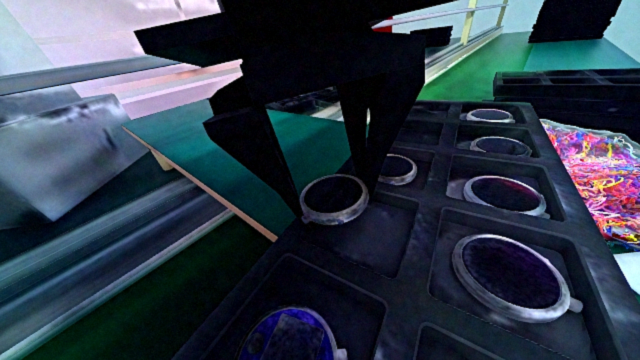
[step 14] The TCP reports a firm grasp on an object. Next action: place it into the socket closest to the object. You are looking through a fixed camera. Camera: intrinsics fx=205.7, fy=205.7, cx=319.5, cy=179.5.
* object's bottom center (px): [334, 201]
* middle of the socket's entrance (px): [362, 218]
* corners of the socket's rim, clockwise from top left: [342, 181], [421, 200], [396, 281], [297, 237]
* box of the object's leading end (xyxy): [302, 182, 368, 226]
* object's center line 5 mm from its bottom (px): [333, 195]
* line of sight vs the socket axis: 44°
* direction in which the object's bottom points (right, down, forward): [0.20, 0.81, 0.55]
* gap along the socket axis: 11 mm
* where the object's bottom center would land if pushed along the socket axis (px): [335, 213]
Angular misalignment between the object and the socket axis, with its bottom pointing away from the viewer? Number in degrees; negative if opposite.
-1
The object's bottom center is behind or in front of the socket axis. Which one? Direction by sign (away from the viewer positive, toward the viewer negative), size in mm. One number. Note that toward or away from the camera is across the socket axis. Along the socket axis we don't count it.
6
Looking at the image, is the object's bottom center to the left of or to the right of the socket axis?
left
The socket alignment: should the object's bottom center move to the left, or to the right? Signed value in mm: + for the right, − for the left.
18
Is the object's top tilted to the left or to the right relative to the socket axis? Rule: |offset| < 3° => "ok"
left
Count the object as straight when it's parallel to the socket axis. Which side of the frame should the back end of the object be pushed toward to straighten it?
Right
